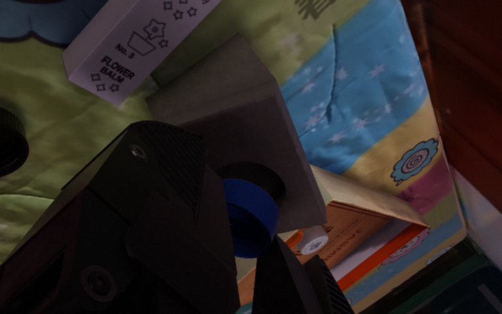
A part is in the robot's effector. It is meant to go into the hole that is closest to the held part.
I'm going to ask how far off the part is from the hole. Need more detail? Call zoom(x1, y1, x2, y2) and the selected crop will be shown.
zoom(180, 100, 340, 260)
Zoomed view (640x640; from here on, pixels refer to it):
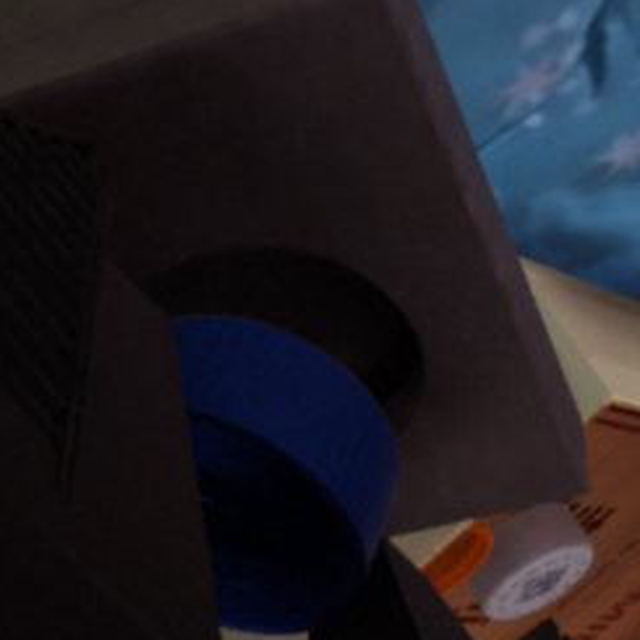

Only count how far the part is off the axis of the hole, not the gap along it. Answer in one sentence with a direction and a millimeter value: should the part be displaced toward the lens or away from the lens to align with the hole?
It should be displaced 2 mm away from the lens.

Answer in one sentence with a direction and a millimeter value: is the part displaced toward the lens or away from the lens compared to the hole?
It is displaced 2 mm toward the lens.

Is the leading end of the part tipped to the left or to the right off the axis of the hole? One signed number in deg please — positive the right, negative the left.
14.4

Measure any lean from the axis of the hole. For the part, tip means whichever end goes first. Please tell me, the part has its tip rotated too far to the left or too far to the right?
Too far to the right.

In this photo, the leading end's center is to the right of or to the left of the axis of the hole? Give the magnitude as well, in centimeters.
0.0 cm

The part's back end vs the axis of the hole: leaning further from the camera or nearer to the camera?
further
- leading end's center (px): (258, 422)
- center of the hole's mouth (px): (268, 371)
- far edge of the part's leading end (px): (249, 514)
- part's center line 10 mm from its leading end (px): (222, 494)
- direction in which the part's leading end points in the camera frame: [0.34, -0.61, 0.71]
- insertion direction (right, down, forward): [0.08, -0.58, 0.81]
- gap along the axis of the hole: 1.0 cm
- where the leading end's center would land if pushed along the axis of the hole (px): (267, 356)
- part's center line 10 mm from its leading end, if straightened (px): (248, 493)
